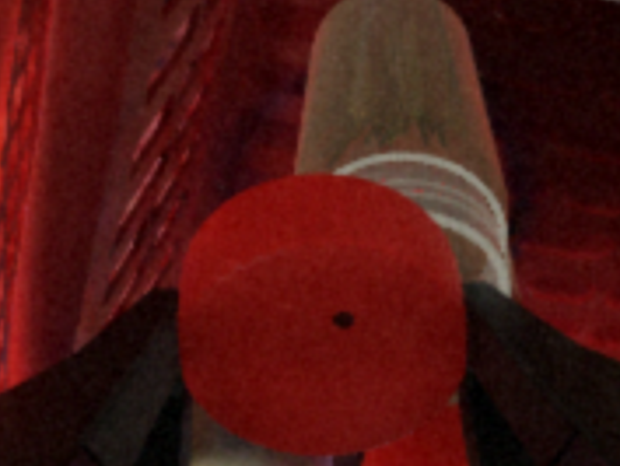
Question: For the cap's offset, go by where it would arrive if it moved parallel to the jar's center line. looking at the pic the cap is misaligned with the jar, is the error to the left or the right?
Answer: to the left

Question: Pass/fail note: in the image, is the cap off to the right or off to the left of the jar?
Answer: Off to the left

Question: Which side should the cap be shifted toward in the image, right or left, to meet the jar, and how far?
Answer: Right, 13 mm

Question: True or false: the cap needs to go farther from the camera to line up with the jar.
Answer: True

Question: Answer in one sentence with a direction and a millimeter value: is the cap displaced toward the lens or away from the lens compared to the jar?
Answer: It is displaced 5 mm toward the lens.

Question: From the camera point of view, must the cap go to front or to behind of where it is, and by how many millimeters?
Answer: To behind, 5 mm

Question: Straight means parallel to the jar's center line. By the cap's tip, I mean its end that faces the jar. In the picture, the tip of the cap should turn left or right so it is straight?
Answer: right

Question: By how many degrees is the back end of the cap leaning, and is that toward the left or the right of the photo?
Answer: 4°, toward the right.

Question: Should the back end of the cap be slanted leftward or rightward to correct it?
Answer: It should be slanted leftward.
